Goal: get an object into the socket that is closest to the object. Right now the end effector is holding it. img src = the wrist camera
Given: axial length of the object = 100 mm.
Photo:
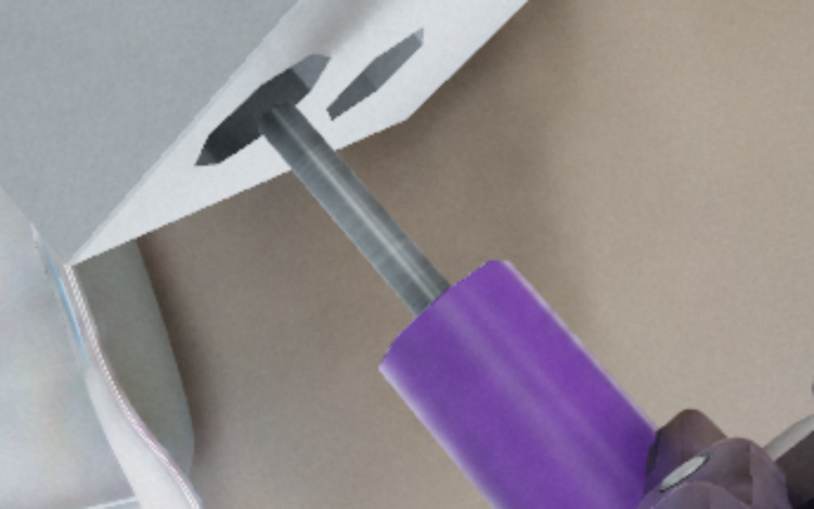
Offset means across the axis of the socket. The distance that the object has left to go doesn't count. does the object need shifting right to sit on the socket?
no
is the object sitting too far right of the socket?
yes
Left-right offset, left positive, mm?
-0.8 mm
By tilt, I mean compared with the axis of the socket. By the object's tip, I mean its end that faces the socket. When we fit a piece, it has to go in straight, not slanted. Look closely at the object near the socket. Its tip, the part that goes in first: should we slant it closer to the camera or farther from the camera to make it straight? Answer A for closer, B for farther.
A
